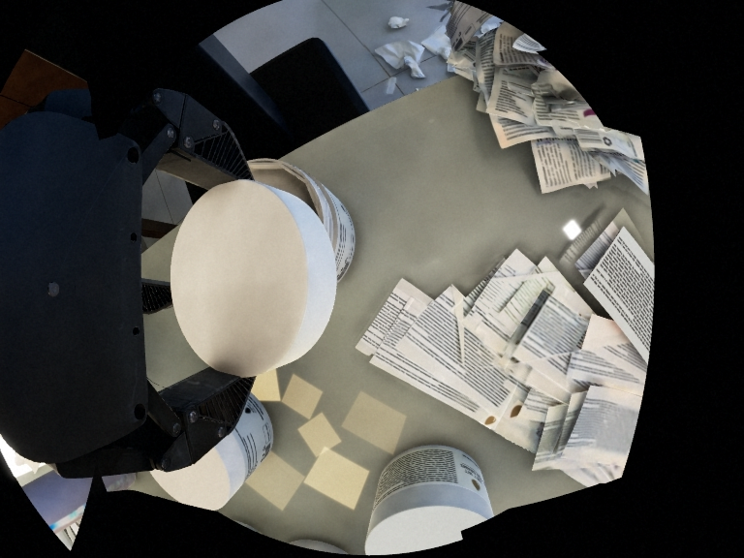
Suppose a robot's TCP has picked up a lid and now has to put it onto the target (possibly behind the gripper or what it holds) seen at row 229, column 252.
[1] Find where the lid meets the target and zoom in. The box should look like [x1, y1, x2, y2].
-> [80, 70, 460, 450]
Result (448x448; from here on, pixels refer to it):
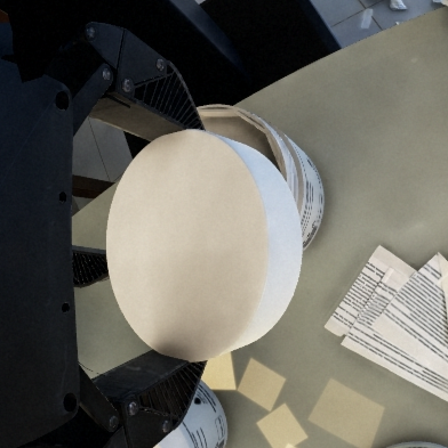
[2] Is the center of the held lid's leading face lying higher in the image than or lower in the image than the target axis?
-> lower
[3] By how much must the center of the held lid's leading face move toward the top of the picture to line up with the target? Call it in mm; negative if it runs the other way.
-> 28.1
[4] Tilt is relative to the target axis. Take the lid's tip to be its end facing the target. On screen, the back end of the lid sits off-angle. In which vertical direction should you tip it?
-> Up
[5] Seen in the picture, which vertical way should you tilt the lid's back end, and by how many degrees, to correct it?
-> Up, 1.8°
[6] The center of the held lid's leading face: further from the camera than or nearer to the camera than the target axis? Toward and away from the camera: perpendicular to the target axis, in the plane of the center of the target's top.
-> nearer
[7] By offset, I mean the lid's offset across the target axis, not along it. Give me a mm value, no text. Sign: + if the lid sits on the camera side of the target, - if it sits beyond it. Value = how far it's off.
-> 17.4
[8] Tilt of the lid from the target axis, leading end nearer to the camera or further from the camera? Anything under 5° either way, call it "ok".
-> nearer
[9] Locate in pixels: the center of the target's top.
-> [203, 188]
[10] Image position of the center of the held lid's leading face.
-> [209, 245]
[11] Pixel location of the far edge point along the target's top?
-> [135, 182]
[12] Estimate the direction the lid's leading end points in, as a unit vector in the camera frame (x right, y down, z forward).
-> [0.35, -0.01, 0.94]
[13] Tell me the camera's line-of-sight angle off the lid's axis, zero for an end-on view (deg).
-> 40.6
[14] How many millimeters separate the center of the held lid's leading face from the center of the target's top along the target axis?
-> 17.5 mm
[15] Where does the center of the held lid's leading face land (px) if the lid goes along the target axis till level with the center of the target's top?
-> [224, 244]
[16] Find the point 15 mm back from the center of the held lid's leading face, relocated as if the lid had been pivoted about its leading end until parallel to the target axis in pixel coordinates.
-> [193, 245]
